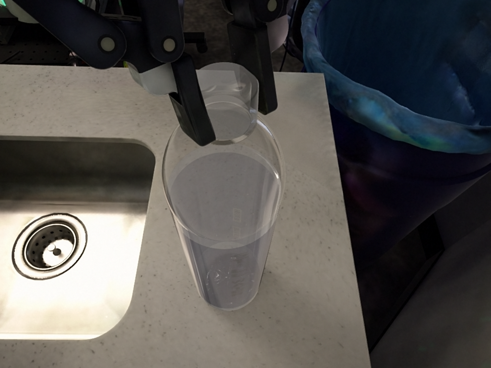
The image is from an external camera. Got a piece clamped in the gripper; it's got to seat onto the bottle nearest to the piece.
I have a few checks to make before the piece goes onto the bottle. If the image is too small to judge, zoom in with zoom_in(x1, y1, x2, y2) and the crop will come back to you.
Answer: zoom_in(140, 30, 290, 180)
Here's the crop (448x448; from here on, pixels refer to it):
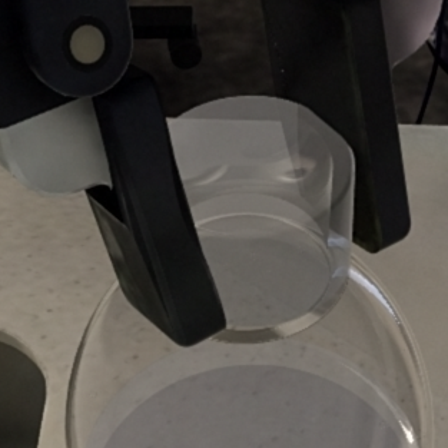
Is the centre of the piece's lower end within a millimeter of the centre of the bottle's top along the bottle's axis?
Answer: yes
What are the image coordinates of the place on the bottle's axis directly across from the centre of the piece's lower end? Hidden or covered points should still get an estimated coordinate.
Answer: (244, 247)
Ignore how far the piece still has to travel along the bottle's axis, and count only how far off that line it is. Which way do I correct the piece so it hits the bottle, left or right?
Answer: left
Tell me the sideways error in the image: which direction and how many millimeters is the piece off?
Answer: Right, 1.5 mm
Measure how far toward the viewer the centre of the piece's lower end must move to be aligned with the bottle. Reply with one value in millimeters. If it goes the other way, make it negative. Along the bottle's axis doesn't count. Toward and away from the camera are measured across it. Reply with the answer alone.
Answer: -1.1
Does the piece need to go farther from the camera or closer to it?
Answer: Farther from the camera, by 1.1 mm.
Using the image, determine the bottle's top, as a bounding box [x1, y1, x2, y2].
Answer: [136, 176, 351, 335]
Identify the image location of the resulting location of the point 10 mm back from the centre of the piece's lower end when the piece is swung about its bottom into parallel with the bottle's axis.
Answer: (253, 204)
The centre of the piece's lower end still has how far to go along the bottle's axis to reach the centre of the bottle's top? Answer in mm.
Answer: 0.9 mm
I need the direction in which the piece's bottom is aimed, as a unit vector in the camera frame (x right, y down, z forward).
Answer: [0.00, 0.54, 0.84]
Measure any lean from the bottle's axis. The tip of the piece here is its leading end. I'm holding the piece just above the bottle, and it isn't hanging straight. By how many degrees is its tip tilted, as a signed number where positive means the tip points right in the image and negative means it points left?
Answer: 2°
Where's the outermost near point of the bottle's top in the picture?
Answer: (247, 336)
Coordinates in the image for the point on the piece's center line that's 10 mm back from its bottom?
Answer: (251, 203)
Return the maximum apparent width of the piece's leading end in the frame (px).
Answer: 193
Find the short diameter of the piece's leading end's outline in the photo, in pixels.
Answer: 140
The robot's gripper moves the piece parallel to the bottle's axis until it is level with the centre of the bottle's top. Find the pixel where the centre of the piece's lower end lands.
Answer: (255, 256)
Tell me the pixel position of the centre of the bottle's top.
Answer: (244, 251)
